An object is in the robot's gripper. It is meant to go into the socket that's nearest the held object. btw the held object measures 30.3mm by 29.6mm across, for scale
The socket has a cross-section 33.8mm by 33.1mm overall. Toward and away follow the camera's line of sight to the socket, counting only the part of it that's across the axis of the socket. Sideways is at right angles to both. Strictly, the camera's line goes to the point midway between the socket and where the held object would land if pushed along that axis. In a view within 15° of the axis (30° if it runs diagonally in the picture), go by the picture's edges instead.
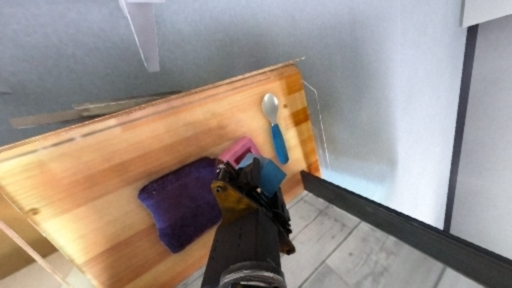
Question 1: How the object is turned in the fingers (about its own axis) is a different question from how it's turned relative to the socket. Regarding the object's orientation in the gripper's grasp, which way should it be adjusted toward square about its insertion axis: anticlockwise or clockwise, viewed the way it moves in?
Clockwise
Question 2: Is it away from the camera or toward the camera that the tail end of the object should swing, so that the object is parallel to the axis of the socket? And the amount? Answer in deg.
Away, 7 deg
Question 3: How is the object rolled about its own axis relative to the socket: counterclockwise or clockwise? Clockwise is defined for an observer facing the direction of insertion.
Counterclockwise
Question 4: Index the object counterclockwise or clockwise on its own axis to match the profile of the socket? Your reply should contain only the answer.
Clockwise
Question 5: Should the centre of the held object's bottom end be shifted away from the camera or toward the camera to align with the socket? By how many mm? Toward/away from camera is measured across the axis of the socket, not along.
Away, 5 mm
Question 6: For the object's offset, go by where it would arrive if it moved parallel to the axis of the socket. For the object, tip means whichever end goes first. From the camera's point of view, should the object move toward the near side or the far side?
Toward the far side.
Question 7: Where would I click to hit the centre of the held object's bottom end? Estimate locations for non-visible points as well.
(249, 167)
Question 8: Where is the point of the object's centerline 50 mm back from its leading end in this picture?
(266, 176)
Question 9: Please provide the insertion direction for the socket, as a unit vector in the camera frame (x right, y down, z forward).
[-0.49, -0.15, 0.86]
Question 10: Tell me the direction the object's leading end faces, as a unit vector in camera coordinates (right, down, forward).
[-0.40, -0.07, 0.91]
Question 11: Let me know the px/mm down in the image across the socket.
0.7
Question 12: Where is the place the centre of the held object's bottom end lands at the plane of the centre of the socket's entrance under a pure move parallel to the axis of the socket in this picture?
(242, 162)
